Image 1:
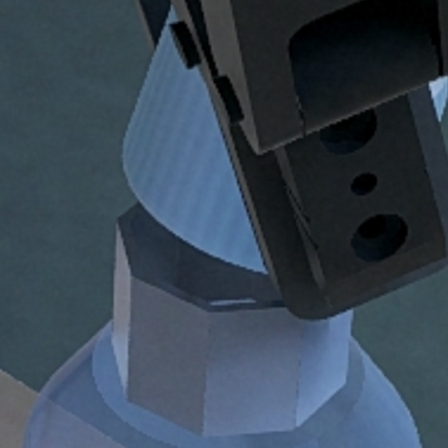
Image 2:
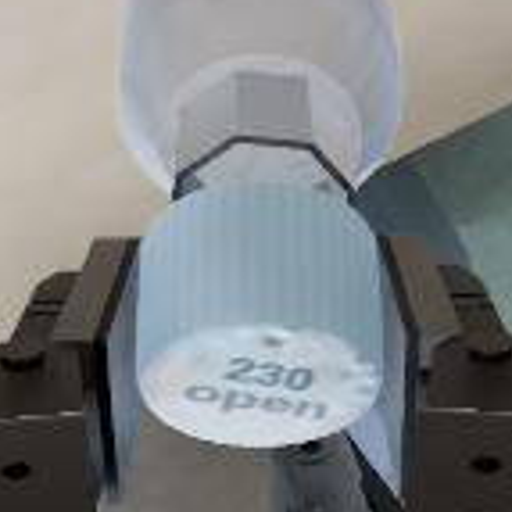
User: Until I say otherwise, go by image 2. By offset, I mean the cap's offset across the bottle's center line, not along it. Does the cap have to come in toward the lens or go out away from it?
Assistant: in
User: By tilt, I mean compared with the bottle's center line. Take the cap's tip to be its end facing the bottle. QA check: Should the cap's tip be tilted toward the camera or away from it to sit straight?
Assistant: The tip should be tilted 13° away from the camera.
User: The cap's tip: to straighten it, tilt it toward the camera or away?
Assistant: Away, by 13°.
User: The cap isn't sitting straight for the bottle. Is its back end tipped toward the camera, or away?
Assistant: Away
